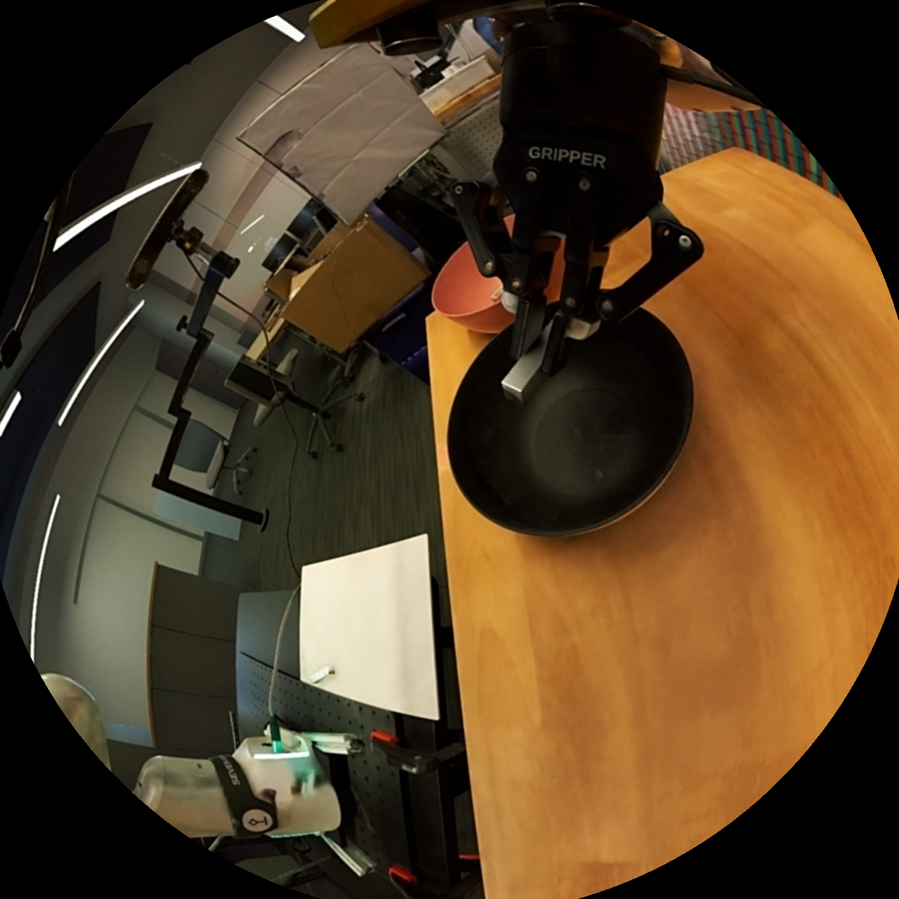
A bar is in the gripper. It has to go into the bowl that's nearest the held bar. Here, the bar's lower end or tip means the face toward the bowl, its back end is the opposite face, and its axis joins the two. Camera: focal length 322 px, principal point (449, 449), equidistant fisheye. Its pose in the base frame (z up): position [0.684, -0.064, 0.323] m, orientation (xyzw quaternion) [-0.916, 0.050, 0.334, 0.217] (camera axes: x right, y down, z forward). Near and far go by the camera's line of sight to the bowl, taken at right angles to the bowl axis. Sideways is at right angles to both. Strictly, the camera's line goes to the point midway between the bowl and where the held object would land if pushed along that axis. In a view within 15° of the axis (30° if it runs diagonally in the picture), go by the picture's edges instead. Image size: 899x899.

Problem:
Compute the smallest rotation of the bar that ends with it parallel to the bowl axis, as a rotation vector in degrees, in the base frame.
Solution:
[-2, -21, 0]
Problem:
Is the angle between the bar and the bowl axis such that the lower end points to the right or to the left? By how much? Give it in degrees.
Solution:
19° left
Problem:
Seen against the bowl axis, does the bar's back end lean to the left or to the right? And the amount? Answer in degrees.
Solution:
19° right
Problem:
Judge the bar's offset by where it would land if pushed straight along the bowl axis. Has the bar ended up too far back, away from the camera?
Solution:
Yes
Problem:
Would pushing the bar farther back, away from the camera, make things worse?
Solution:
Yes
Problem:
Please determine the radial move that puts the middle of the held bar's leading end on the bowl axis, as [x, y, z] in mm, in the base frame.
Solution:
[0.2, -12.2, 0.0]
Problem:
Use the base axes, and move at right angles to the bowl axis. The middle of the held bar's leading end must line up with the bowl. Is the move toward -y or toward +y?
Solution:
-y
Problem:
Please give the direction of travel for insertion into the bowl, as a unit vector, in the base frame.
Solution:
[0.00, 0.00, -1.00]
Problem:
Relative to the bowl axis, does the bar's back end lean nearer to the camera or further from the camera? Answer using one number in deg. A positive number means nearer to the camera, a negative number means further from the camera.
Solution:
11
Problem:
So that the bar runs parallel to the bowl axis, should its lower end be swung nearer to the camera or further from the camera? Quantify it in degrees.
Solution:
11° nearer
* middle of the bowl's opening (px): (553, 395)
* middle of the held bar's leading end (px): (541, 367)
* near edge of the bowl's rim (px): (629, 506)
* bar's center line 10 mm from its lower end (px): (539, 357)
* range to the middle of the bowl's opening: 20.3 cm
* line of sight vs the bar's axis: 38°
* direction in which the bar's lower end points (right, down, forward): [0.31, 0.40, 0.87]
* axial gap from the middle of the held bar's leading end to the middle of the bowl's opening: 0.0139 m
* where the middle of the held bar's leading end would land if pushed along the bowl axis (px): (550, 379)
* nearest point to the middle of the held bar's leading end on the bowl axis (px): (543, 383)
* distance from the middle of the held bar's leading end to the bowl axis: 0.0122 m
